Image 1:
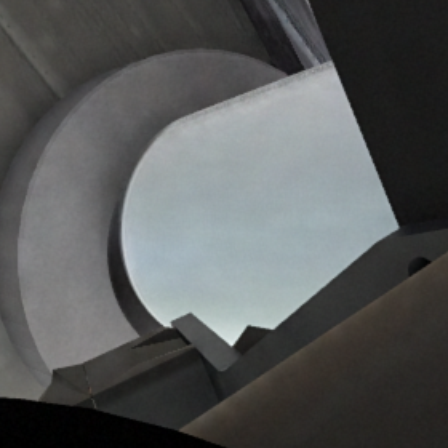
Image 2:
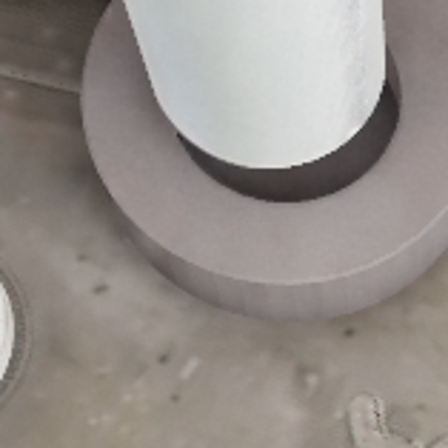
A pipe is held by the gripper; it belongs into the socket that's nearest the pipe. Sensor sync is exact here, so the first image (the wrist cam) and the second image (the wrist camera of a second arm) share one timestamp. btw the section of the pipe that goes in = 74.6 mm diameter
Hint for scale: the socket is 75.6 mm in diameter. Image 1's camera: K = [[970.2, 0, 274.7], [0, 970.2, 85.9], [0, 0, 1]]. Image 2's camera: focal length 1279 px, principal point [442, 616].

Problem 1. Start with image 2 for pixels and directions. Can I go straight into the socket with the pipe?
Not yet. Tilt the pipe's tail end 5° toward the viewer, pivoting on its leading end. Move the pipe 4.0 mm to the right and 5.2 mm toward the viewer. Then slide it straight in.
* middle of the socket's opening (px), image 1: [215, 245]
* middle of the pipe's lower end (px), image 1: [223, 225]
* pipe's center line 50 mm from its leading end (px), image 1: [309, 211]
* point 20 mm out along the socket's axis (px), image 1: [245, 246]
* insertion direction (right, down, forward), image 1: [-0.52, 0.11, 0.85]
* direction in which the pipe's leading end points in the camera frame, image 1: [-0.52, 0.20, 0.83]
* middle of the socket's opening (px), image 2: [285, 93]
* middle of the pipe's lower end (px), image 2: [269, 65]
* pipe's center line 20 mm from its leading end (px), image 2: [260, 21]
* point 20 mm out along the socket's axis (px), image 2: [280, 56]
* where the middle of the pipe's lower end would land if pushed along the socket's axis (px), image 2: [271, 80]
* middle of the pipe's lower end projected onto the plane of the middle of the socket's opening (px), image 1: [212, 225]
